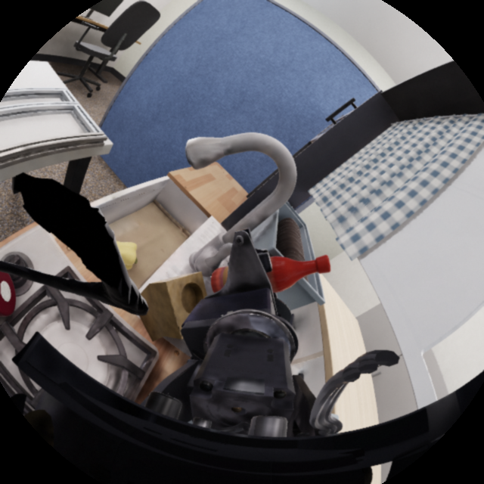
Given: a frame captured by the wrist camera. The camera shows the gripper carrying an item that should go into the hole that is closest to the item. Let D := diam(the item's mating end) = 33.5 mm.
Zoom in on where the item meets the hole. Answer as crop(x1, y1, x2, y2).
crop(110, 160, 340, 390)
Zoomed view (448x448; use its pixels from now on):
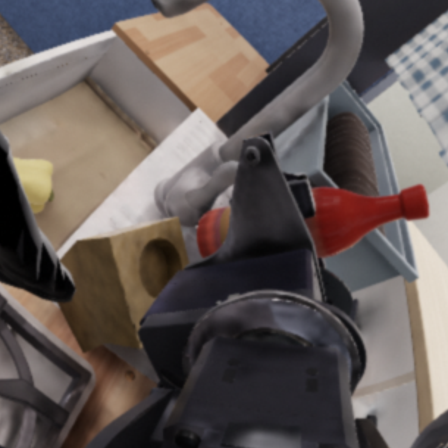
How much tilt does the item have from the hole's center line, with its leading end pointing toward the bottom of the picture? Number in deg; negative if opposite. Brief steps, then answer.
Leading end at (208, 241)
50 mm back along its center line: (295, 227)
If it were straight, that would be at (293, 230)
The difference has a component of 3.1 px toward the top of the picture
At about 2.05 px/mm, that's 3.1 / 2.05 = 1.5 mm
Its rear end leans asin(1.5 / 50) = 2° that way, so its leading end points toward the bottom of the picture
Answer: +2
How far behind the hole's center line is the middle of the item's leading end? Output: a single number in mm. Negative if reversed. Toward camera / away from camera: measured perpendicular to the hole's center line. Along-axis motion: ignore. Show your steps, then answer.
Leading end at (208, 241), hole at (161, 269)
Gap along the axis ≈ 22.1 mm
Pushed straight in, it lands at (178, 244)
Its miss has a component of 18.7 px away from the viewer
Scale that way ≈ 1.18 px/mm
Offset = 18.7 / 1.18 = 15.8 mm
Answer: +15.8
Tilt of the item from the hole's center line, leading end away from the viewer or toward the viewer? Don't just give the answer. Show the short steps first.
Leading end at (208, 241)
50 mm back along its center line: (295, 227)
If it were straight, that would be at (293, 230)
The difference has a component of 3.3 px away from the viewer
At about 0.8 px/mm, that's 3.3 / 0.8 = 4.1 mm
Its rear end leans asin(4.1 / 50) = 5° that way, so its leading end points toward the viewer
Answer: toward
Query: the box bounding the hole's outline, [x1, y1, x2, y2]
[139, 238, 182, 300]
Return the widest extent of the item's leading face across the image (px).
52 px
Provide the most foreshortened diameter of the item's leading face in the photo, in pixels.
27 px
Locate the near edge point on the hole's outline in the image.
(138, 271)
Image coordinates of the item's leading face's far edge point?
(221, 240)
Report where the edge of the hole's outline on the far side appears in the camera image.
(182, 266)
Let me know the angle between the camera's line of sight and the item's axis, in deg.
59 degrees
